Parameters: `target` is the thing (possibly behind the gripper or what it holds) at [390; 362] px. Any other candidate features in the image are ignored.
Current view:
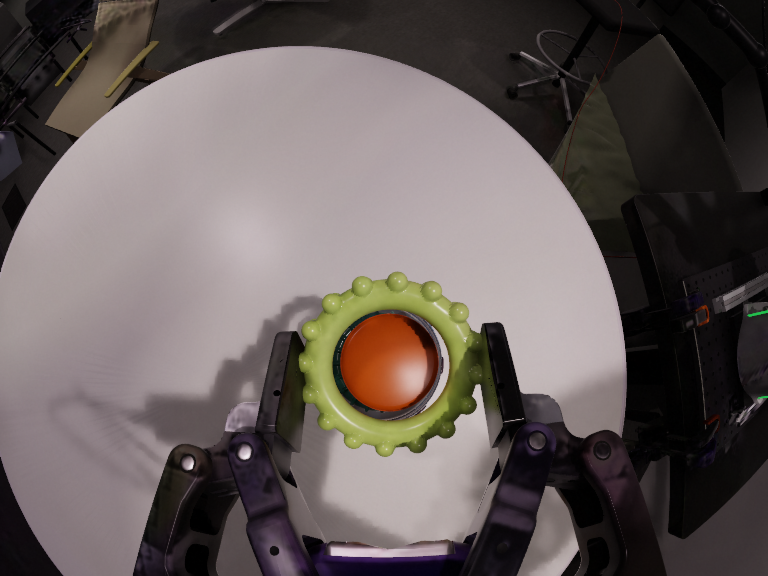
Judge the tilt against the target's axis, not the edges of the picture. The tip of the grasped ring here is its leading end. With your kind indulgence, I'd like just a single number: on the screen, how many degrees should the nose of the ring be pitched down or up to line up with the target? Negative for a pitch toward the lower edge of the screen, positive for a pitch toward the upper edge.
-14.6°
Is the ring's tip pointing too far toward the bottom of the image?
No
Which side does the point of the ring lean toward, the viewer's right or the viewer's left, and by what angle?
The viewer's right, 5.2°
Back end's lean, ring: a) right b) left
b
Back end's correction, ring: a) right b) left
a
